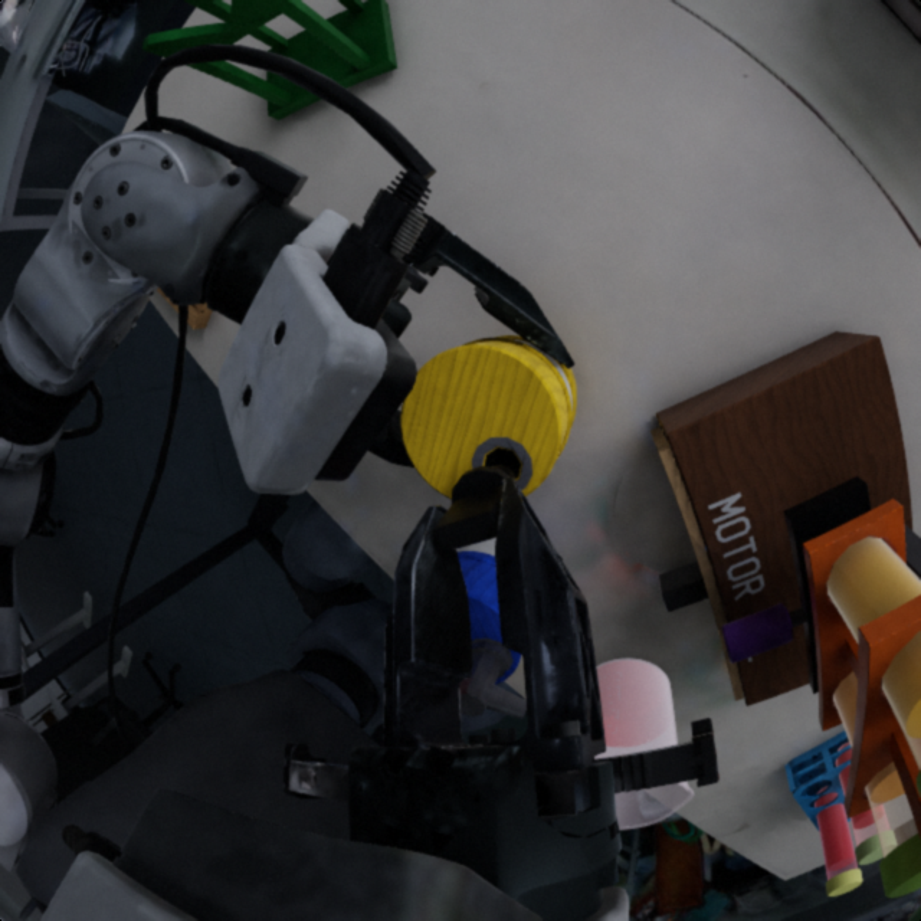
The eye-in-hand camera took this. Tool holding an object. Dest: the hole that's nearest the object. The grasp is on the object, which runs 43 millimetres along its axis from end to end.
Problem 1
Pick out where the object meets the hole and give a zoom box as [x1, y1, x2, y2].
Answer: [440, 390, 590, 540]
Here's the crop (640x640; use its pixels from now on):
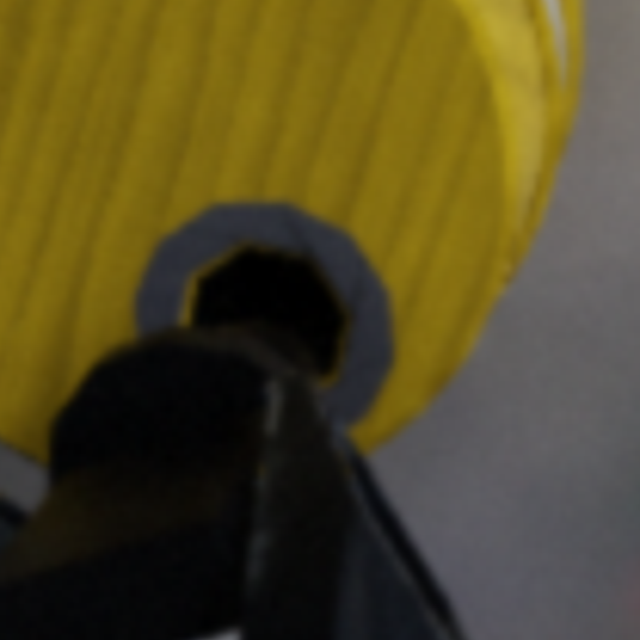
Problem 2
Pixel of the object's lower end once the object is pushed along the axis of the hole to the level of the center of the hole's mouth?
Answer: [265, 370]
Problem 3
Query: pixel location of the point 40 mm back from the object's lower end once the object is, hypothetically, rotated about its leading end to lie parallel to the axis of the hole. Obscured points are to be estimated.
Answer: [120, 581]
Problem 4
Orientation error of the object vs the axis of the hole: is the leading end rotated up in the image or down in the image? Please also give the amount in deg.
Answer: up, 1 degree
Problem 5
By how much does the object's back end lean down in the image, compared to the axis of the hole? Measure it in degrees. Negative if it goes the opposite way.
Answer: 1
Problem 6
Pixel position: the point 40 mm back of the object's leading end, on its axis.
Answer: [123, 593]
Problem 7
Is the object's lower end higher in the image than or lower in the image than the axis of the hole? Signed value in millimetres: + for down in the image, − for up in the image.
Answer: 4
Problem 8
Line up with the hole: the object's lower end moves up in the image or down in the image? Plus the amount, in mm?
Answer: up, 4 mm
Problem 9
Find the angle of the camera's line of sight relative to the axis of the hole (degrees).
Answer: 23 degrees
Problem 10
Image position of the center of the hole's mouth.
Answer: [262, 329]
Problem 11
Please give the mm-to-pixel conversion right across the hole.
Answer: 11.7
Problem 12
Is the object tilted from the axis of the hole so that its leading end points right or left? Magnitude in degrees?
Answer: 0 degrees
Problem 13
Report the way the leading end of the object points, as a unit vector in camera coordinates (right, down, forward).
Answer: [0.31, -0.32, 0.90]
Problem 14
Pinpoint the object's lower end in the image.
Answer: [261, 375]
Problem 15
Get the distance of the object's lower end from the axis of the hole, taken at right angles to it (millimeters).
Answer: 4 mm
